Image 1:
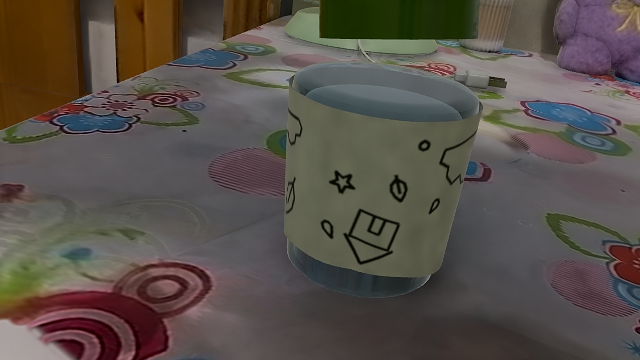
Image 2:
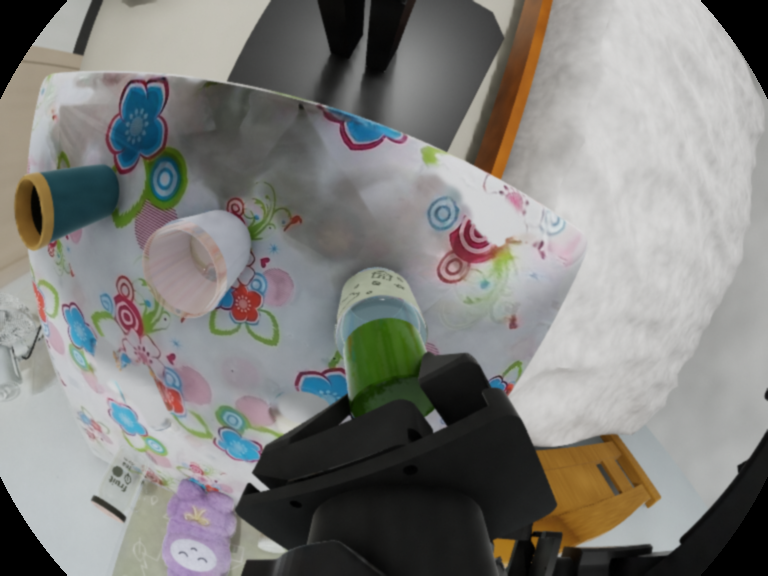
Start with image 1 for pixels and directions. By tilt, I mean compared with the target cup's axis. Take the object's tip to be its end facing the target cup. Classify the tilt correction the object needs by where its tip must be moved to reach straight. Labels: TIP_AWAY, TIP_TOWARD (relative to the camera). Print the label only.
TIP_AWAY
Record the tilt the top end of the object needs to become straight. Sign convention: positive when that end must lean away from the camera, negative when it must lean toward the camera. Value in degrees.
-8°
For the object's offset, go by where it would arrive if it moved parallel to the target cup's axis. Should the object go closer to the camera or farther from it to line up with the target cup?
Farther
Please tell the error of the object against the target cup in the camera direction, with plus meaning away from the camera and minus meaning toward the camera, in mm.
-3.5 mm
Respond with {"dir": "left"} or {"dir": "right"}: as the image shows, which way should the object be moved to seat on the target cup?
{"dir": "left"}
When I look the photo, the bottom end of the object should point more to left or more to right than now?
left
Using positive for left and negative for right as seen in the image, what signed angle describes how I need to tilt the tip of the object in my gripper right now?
7°
